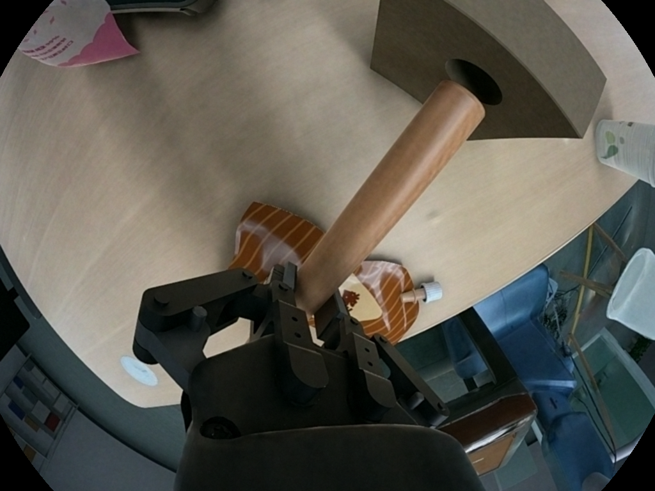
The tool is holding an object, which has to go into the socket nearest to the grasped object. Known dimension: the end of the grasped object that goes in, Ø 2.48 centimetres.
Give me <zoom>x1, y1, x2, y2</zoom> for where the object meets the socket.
<zoom>290, 0, 560, 270</zoom>
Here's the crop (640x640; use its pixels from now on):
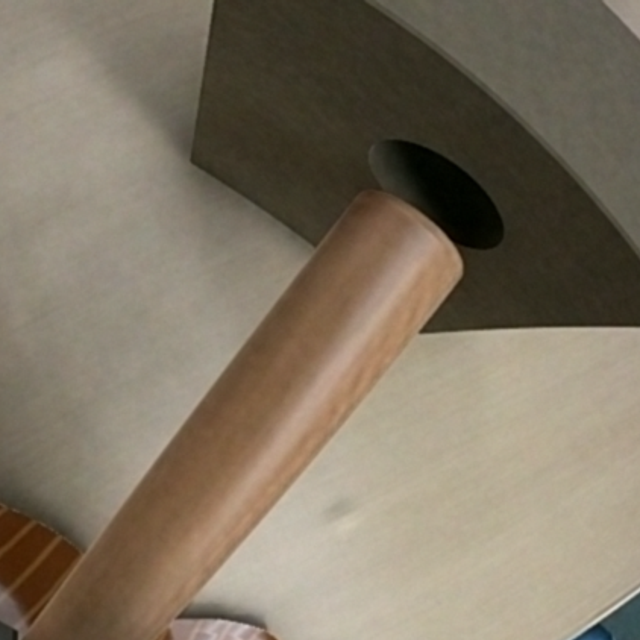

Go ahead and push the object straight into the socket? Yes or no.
No. Swing the object's tail end 3° right and 8° toward the camera, pivoting on its leading end. Then guide it straight in.

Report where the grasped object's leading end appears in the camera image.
(415, 228)

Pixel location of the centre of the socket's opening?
(435, 196)

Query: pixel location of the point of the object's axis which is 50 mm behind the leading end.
(264, 419)

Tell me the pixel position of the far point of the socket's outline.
(417, 221)

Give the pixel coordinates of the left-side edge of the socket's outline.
(369, 151)

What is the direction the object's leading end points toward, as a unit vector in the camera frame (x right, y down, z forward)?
[0.54, -0.69, -0.48]

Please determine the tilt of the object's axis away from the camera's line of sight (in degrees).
73°

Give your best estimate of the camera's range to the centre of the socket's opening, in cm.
12.8 cm

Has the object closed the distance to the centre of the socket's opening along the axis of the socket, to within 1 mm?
no

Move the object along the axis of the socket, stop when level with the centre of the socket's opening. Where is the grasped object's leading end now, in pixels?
(434, 200)

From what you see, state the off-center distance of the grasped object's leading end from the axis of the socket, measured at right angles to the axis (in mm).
1.8 mm
